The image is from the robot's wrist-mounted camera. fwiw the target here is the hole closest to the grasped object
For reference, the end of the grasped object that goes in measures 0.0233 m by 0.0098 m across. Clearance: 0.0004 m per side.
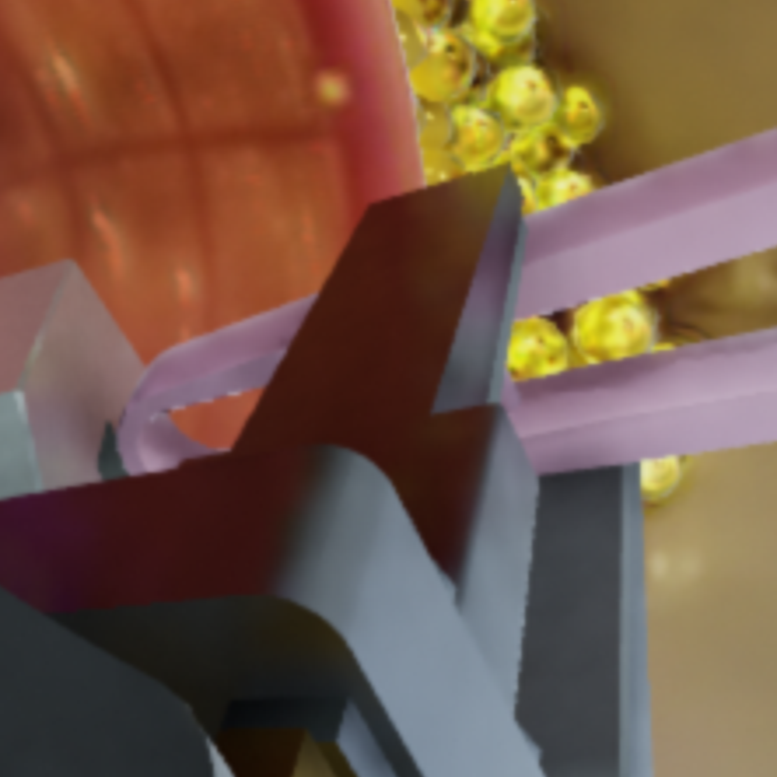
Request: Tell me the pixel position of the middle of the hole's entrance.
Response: (135, 519)

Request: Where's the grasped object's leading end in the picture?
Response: (137, 446)

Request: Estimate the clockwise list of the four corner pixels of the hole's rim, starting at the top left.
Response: (107, 416), (169, 567), (163, 625), (96, 465)

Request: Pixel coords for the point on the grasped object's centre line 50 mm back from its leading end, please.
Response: (540, 347)

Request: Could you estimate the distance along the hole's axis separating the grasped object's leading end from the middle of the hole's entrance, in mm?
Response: 2.9 mm

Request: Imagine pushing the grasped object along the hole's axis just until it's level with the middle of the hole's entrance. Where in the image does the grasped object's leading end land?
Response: (115, 452)

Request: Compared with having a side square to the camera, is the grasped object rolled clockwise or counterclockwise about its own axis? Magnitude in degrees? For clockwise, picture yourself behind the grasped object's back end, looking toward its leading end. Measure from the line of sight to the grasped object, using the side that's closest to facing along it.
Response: counterclockwise, 32°

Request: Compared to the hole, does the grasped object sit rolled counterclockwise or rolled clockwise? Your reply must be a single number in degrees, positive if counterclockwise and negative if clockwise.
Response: 1

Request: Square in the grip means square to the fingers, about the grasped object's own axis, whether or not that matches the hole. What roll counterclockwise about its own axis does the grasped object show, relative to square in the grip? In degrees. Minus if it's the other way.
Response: 0

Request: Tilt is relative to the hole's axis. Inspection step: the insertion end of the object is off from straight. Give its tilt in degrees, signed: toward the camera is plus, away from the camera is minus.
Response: -17°

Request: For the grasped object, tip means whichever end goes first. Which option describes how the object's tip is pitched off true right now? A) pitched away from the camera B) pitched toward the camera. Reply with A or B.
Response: A

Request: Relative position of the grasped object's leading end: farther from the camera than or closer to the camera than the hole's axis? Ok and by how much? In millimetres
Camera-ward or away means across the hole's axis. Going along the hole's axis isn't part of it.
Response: closer, 2.1 mm

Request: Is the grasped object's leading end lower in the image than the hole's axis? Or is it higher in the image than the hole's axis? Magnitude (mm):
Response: higher, 8.5 mm

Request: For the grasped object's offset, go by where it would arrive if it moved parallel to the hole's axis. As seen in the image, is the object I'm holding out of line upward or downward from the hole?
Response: upward
